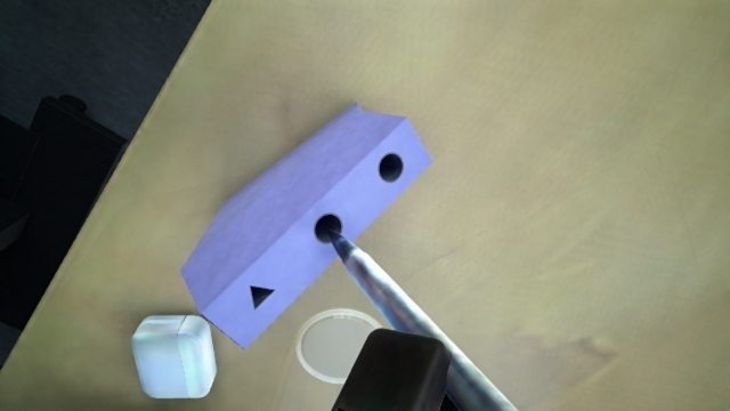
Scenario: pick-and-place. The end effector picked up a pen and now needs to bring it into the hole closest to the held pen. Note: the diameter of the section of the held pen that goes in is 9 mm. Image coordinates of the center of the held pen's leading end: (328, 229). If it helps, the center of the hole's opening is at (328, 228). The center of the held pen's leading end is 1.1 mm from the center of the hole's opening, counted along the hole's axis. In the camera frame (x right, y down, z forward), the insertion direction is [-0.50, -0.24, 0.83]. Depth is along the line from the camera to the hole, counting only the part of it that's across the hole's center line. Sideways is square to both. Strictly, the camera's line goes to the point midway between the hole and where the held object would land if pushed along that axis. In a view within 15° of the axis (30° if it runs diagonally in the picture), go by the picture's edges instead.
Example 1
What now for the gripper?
Swing the pen's tail end 8° up in the image and 3° away from the camera, pivoting on its leading end. Then slide it straight in.
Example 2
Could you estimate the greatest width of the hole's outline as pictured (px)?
29
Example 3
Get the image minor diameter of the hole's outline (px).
25
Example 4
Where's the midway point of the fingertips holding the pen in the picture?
(427, 349)
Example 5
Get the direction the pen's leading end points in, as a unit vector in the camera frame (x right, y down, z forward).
[-0.39, -0.32, 0.86]
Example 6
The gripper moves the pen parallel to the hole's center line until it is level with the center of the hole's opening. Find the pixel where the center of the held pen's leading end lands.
(327, 228)
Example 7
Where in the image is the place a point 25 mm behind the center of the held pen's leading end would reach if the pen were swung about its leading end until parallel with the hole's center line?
(360, 250)
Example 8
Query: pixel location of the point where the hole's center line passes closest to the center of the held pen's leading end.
(329, 229)
